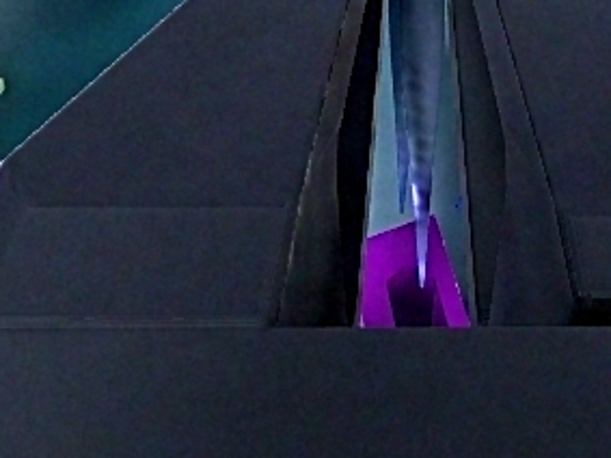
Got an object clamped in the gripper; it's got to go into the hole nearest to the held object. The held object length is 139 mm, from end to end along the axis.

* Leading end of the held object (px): (411, 246)
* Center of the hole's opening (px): (420, 320)
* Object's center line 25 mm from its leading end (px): (413, 138)
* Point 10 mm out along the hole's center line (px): (421, 284)
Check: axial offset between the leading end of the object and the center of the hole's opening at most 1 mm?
No
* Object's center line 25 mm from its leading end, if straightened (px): (415, 152)
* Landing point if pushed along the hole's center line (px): (410, 281)
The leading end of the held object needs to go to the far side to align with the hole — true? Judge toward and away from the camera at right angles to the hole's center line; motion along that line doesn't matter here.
No
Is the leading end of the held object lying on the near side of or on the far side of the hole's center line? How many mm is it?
6 mm to the far side
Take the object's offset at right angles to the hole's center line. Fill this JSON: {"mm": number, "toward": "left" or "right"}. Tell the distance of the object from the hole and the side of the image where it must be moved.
{"mm": 2, "toward": "right"}
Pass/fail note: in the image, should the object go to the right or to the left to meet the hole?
To the right
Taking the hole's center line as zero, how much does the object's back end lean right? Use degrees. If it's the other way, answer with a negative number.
-1.2
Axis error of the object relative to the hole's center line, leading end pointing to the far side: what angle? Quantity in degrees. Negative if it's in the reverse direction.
-5.9
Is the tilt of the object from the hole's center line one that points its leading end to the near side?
Yes
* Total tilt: 6.0°
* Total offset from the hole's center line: 6 mm
